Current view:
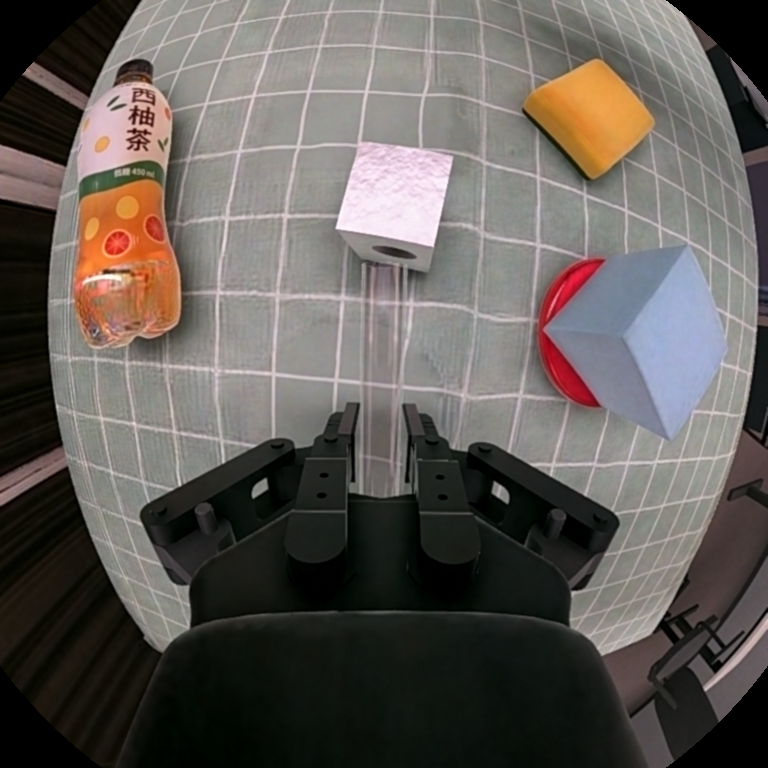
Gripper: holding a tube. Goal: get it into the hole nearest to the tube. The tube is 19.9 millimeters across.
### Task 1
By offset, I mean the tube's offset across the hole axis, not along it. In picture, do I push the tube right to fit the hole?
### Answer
Yes

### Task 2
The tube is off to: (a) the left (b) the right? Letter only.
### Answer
a

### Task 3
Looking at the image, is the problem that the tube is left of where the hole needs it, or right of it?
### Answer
It's left of it.

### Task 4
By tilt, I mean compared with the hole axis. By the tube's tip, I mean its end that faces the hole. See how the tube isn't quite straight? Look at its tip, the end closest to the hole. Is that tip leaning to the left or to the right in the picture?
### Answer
Left
